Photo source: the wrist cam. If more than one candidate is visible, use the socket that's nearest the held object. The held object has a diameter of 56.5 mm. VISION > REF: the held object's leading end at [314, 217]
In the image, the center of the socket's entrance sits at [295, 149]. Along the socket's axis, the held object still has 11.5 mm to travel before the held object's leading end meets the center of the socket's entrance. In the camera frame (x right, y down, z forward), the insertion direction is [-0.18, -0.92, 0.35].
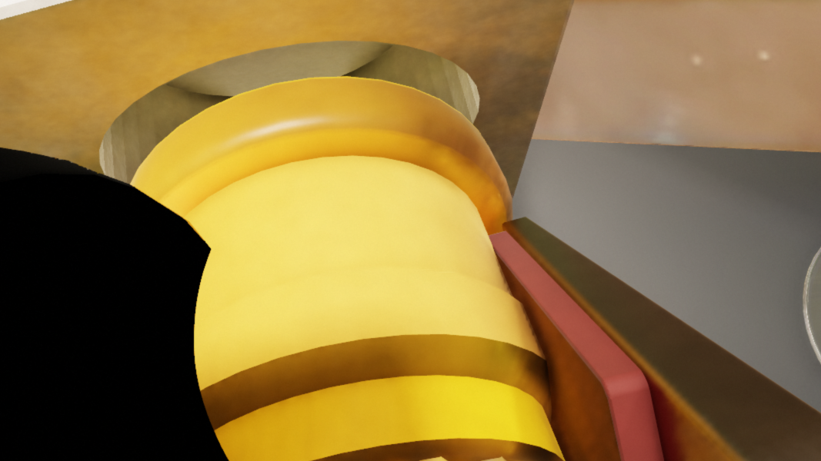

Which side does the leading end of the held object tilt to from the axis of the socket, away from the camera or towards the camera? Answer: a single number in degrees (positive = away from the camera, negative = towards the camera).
+22
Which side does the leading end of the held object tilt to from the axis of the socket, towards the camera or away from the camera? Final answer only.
away
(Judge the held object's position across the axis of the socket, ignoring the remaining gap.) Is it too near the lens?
No
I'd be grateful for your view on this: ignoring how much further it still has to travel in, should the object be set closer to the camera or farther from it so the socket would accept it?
closer
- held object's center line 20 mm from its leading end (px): [334, 330]
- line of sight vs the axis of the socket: 66°
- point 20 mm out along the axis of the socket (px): [318, 270]
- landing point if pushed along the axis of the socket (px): [301, 150]
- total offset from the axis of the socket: 1.2 mm
